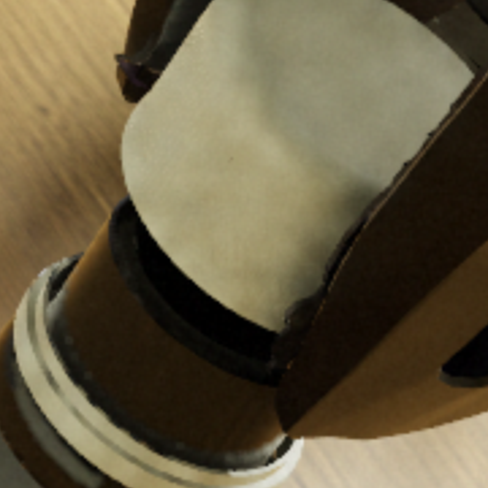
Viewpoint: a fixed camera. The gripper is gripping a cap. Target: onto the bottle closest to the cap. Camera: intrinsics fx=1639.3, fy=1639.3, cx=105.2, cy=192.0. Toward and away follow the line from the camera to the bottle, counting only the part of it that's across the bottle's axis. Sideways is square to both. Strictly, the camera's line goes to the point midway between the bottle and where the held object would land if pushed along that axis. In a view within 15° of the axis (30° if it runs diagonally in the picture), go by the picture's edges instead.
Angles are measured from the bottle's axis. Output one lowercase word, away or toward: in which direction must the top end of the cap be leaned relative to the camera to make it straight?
away
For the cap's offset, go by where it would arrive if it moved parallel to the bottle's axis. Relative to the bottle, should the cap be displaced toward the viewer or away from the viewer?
Toward the viewer
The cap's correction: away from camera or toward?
Toward the camera.
